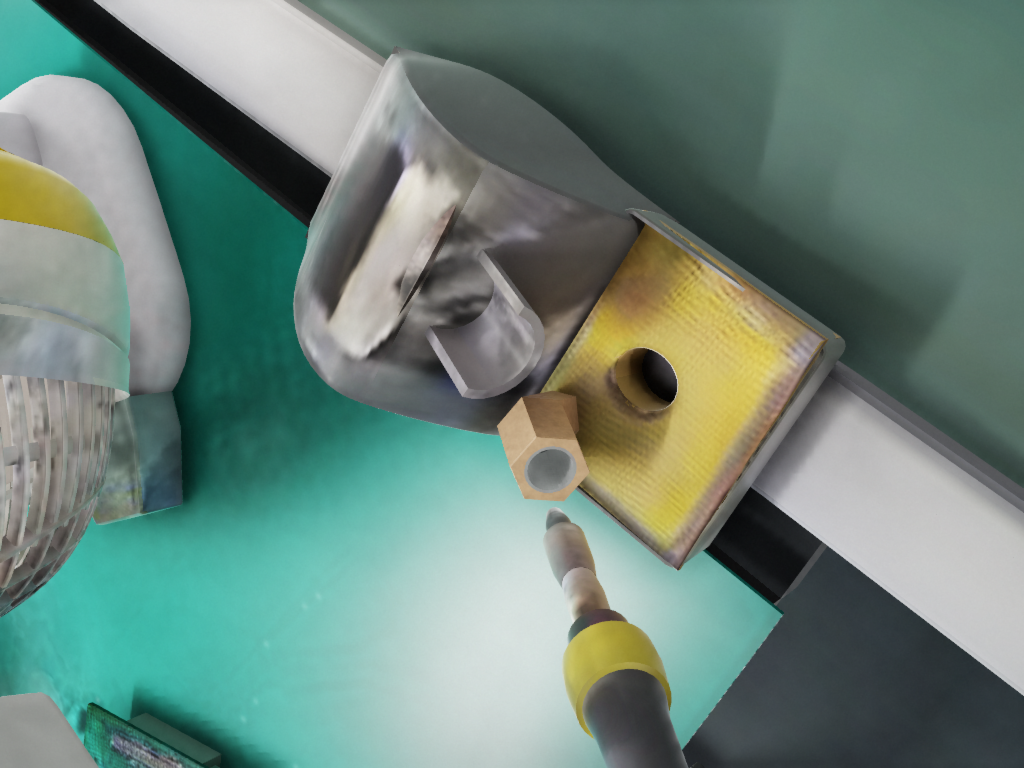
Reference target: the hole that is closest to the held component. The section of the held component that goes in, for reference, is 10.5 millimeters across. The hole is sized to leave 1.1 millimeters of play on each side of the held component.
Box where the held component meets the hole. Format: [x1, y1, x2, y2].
[420, 400, 620, 600]
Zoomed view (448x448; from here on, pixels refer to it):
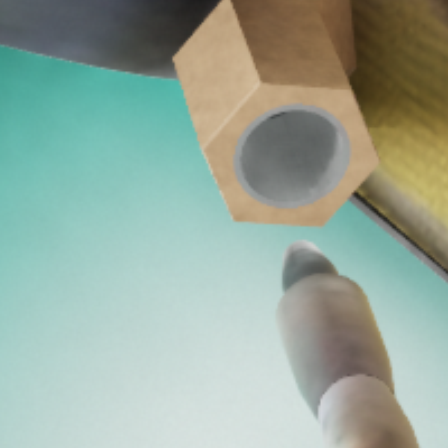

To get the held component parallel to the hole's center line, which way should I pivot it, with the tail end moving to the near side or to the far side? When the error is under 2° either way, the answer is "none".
Far side

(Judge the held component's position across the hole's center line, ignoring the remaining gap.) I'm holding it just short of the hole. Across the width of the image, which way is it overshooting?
To the left.

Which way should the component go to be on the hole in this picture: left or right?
right
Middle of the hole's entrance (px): (292,156)
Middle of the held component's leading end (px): (298,249)
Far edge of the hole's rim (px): (307,198)
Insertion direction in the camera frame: [-0.15, -0.43, 0.89]
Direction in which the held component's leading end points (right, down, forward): [-0.13, -0.35, 0.93]
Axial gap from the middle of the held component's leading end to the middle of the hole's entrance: 20 mm
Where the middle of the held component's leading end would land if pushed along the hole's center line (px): (268,164)
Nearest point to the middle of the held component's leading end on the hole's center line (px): (323,240)
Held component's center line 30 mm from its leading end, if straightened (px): (351,398)
